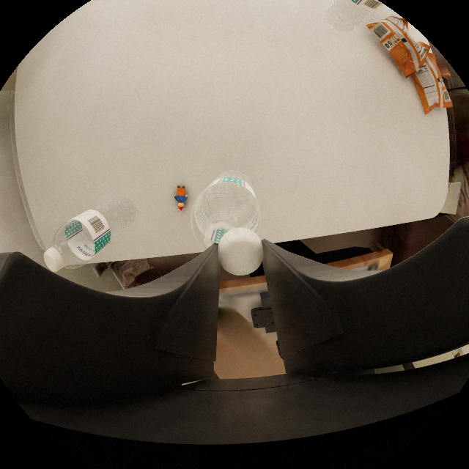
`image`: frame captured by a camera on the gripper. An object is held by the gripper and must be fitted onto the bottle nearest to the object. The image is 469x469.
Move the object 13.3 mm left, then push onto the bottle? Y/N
No. Swing the object's rear end 2.1° left and 4.2° farther from the camera, pivoting on its leading end. Then make that move, and slide it straight on.
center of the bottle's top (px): [220, 241]
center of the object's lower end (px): [240, 248]
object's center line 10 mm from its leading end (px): [240, 255]
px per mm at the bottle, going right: 1.5
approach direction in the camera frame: [0.03, -0.41, 0.91]
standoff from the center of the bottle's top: 5.2 mm
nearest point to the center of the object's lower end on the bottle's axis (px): [219, 245]
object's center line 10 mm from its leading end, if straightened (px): [240, 256]
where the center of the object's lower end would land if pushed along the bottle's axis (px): [240, 244]
